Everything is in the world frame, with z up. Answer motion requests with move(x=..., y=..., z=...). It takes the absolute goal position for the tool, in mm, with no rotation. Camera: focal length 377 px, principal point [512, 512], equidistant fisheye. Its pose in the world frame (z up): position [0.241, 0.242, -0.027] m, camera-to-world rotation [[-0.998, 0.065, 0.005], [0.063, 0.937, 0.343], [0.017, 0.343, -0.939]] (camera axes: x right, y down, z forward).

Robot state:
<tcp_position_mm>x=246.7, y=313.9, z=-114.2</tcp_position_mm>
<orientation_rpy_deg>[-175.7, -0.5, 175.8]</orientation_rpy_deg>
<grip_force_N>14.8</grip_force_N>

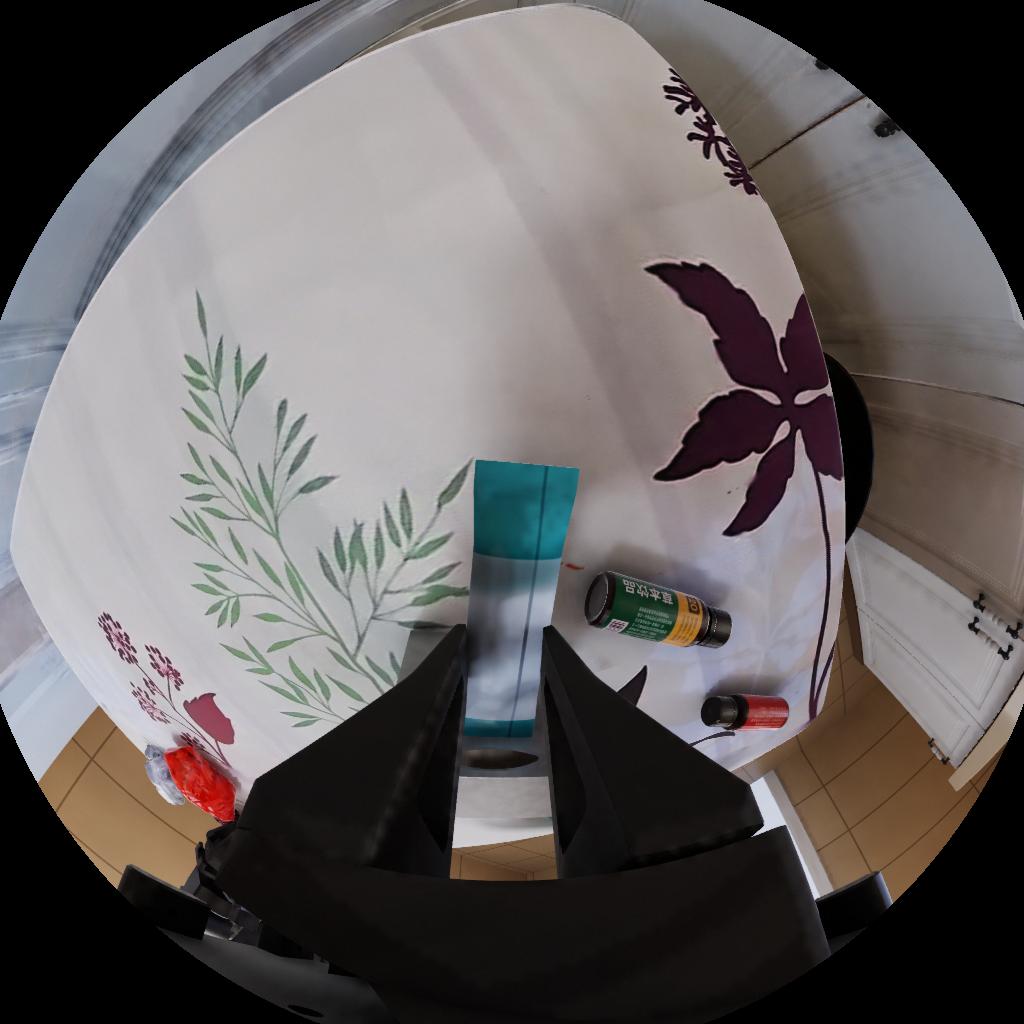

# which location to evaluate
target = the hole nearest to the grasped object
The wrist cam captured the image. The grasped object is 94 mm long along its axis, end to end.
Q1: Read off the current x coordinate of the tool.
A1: 246.7
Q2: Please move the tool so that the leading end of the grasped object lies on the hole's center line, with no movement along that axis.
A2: move(x=247.4, y=313.8, z=-104.7)
